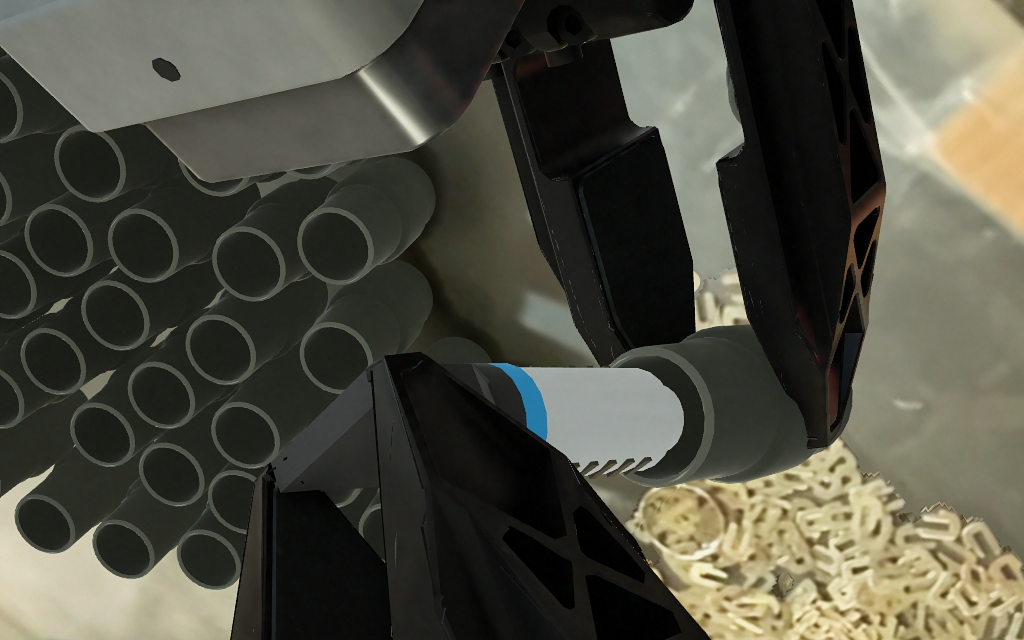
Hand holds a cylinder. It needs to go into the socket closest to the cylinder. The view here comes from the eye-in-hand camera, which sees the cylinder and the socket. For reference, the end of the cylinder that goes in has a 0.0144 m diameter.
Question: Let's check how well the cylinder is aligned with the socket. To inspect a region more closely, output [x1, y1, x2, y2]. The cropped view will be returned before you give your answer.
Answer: [540, 290, 870, 620]
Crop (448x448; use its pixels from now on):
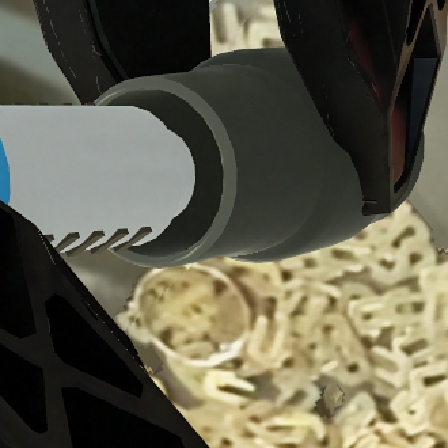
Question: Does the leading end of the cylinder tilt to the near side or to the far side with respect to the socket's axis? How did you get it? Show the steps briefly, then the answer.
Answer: If it were straight, the cylinder would be seen about 32° from end-on
It's seen about 39° from end-on
Its back end leans 39 - 32 = 7° to the far side, so its leading end points to the near side
=> Near side
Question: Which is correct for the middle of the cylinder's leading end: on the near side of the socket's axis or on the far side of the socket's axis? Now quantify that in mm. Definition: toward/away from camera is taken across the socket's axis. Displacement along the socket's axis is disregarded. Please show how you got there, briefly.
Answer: Leading end at [158, 174], socket at [146, 173]
Gap along the axis ≈ 2.0 mm
Pushed straight in, it lands at [167, 172]
Its miss has a component of 20.8 px to the near side
Scale that way ≈ 7.88 px/mm
Offset = 20.8 / 7.88 = 2.6 mm
=> 2.6 mm to the near side
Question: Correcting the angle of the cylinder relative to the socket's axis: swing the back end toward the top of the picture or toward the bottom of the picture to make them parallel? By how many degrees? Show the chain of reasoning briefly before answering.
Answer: Leading end at [158, 174]
20 mm back along its center line: [28, 179]
If it were straight, that would be at [49, 193]
The difference has a component of 17.0 px toward the top of the picture
At about 10.33 px/mm, that's 17.0 / 10.33 = 1.6 mm
Its back end leans asin(1.6 / 20) = 5° that way, so its leading end points toward the bottom of the picture
=> 5° down
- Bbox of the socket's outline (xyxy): [76, 88, 221, 258]
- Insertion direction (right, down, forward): [0.62, -0.03, 0.78]
